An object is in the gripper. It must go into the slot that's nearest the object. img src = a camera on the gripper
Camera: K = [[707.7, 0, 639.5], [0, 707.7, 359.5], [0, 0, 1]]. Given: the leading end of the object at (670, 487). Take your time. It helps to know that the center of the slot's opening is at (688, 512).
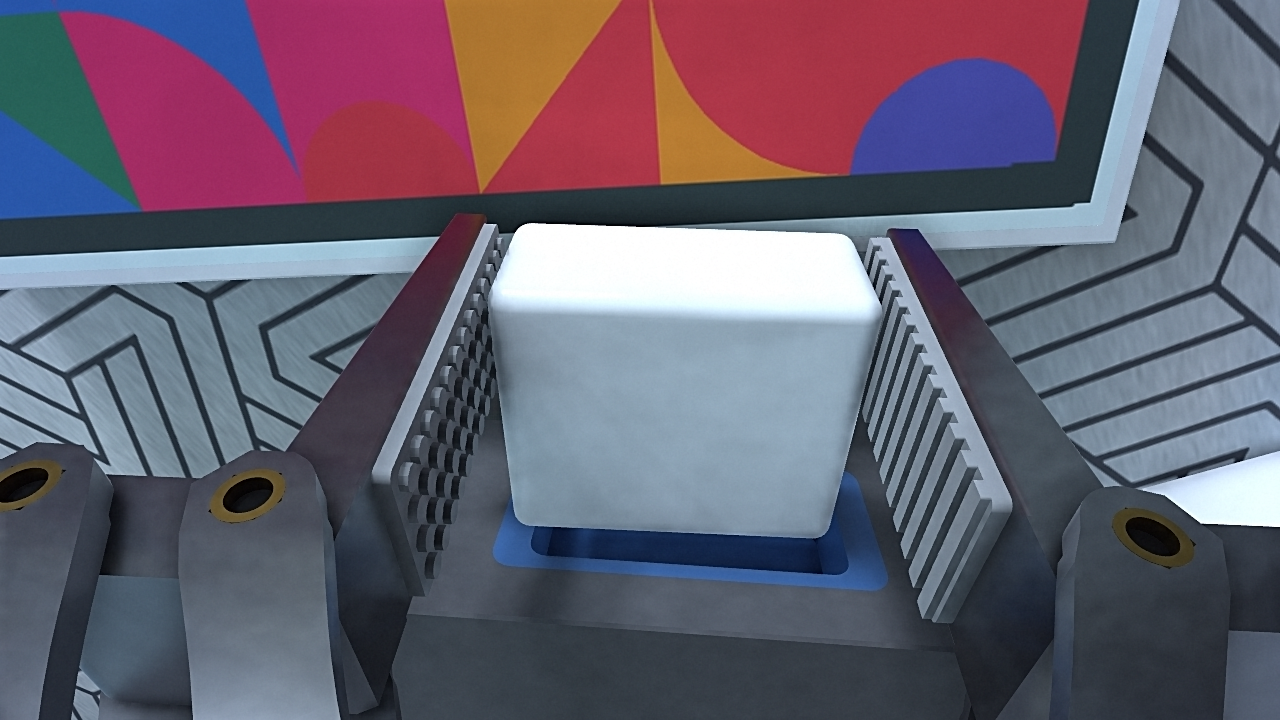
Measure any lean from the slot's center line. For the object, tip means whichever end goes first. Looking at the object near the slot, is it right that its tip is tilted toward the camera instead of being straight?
No
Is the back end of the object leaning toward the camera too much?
Yes
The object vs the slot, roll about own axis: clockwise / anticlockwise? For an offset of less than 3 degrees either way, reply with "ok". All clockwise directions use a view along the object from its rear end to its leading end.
ok
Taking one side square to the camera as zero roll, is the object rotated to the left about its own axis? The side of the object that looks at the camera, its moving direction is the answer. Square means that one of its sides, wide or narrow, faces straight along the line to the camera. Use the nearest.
no
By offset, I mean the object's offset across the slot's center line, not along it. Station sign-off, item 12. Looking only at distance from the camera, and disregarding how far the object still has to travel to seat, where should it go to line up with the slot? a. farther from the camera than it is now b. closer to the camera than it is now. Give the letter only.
a
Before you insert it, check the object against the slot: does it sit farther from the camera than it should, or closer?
Closer
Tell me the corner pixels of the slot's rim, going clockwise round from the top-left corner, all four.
(553, 460), (826, 477), (852, 576), (527, 554)
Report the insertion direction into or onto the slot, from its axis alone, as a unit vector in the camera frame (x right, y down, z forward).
[-0.03, 0.87, 0.49]
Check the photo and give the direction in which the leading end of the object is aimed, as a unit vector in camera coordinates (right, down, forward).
[-0.02, 0.81, 0.58]
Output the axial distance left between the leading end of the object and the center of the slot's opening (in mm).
8.2
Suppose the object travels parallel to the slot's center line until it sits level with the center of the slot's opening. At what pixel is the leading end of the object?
(668, 519)
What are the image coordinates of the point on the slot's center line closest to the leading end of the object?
(691, 481)
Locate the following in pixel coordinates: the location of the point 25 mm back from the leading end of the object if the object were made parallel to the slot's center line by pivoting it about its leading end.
(677, 378)
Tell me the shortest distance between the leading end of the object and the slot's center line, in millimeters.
4.6
